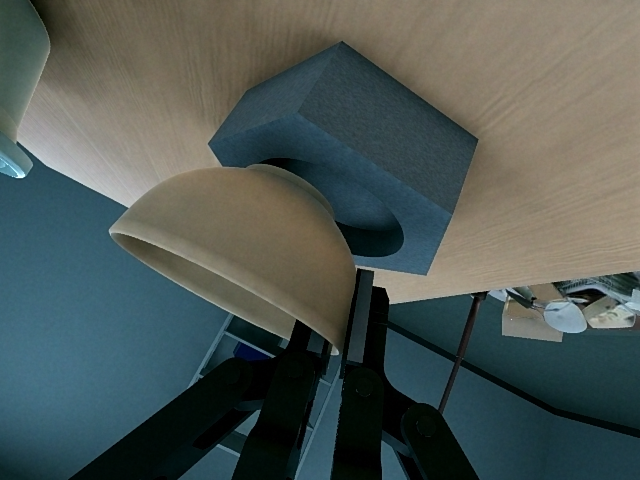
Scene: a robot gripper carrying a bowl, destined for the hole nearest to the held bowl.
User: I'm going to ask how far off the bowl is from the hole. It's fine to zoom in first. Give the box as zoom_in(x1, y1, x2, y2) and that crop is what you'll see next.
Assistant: zoom_in(70, 0, 440, 370)
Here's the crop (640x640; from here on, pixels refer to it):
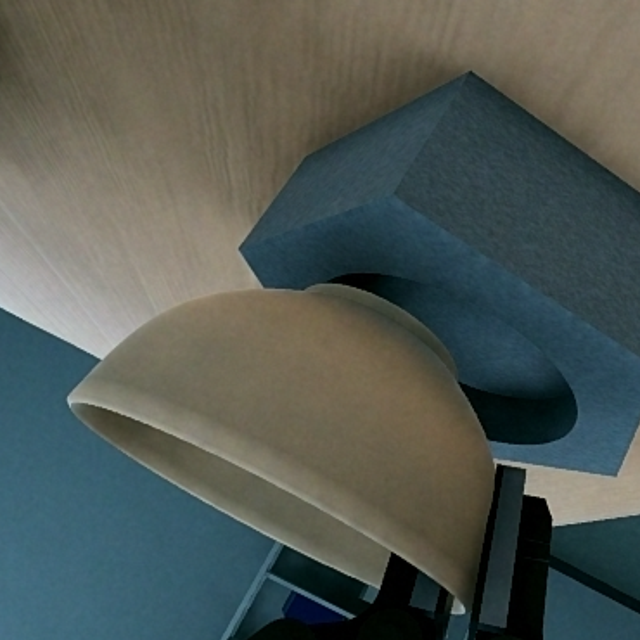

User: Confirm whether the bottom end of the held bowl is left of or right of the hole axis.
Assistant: left

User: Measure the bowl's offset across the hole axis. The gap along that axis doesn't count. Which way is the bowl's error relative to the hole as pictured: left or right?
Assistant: Left

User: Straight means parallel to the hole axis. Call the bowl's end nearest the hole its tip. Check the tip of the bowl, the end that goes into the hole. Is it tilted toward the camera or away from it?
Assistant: Away from it

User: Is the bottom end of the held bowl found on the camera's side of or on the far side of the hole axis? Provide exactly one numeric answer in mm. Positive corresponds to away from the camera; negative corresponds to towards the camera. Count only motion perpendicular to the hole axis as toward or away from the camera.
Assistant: -6.7

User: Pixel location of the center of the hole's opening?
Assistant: [439, 372]

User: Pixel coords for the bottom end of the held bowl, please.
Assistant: [377, 346]

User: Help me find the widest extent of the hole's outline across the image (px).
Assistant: 288

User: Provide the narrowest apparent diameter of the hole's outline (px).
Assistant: 122

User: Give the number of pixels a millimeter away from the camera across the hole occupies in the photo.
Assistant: 1.4

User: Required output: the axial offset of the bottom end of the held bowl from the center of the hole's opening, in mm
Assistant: 5.2

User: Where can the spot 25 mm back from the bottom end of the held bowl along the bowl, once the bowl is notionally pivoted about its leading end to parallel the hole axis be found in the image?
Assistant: [332, 424]

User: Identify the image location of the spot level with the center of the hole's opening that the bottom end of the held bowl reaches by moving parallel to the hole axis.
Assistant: [385, 331]
